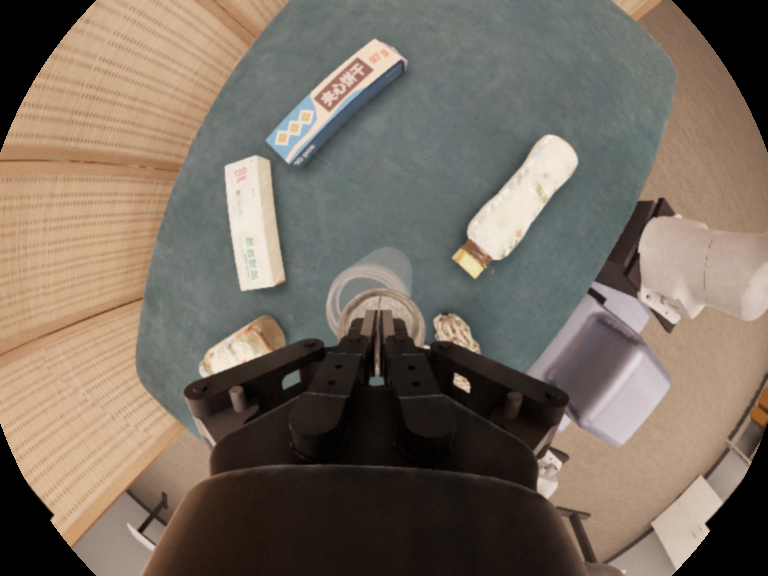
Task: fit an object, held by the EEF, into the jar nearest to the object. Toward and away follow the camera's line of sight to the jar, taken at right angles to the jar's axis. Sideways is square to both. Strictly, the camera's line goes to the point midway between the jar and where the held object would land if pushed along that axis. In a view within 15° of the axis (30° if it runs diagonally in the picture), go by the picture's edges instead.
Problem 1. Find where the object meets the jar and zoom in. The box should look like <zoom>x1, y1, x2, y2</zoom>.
<zoom>290, 220, 490, 420</zoom>
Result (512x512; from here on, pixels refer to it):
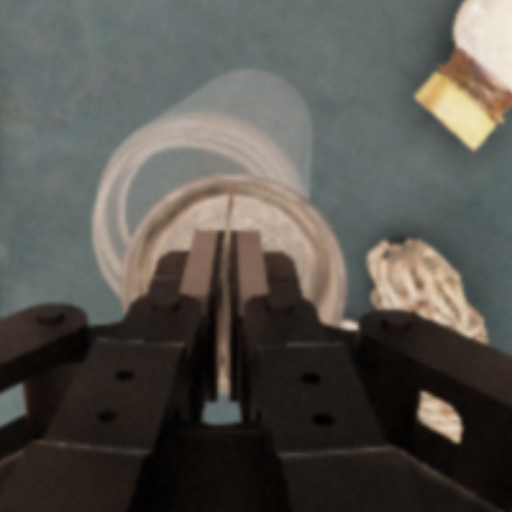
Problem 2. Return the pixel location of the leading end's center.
(233, 275)
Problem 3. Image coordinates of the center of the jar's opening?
(188, 239)
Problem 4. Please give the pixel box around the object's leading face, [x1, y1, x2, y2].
[147, 188, 320, 357]
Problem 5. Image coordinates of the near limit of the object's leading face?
(268, 194)
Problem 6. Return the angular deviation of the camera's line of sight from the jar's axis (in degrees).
20.8
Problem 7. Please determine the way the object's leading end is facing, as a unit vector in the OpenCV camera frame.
[-0.01, -0.07, 1.00]
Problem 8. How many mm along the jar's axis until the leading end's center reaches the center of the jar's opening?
27 mm
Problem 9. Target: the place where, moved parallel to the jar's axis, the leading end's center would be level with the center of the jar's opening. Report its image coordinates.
(244, 240)
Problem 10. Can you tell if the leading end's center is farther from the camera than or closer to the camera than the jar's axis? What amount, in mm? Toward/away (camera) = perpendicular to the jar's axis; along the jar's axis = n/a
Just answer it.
6 mm closer
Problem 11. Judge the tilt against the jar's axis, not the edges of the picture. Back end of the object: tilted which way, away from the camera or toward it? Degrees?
Toward the camera, 10.9°
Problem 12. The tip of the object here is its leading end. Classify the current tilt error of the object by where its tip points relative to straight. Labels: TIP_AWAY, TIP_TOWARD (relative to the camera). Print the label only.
TIP_AWAY
